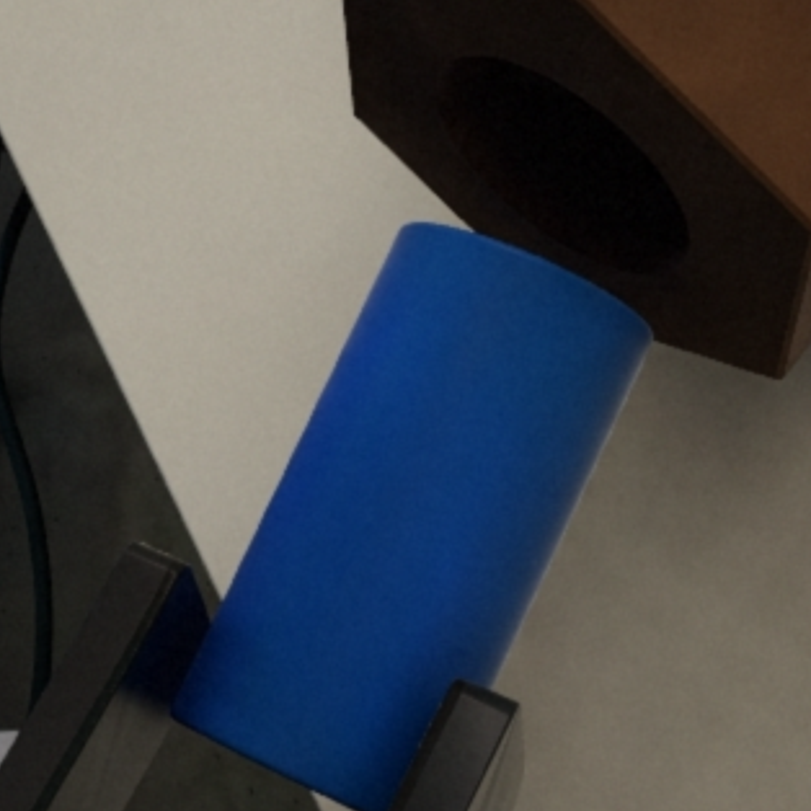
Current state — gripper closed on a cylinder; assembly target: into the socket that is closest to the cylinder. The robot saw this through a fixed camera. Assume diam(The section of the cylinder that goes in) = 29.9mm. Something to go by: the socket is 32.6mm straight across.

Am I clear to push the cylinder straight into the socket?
No. Swing the cylinder's rear end 15° left and 10° to the near side, pivoting on its leading end. Shift the cylinder 5.3 mm left and 8.8 mm to the near side. Then guide it straight in.

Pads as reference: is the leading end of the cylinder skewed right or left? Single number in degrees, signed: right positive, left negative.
2
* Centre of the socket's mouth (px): [558, 167]
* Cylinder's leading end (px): [526, 281]
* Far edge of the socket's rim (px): [519, 214]
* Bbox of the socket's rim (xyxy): [435, 55, 687, 273]
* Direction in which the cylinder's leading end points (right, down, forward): [0.44, -0.89, 0.12]
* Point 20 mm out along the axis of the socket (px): [444, 300]
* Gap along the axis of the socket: 8.9 mm
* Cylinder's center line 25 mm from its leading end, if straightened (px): [385, 448]
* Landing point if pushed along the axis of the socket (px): [574, 224]
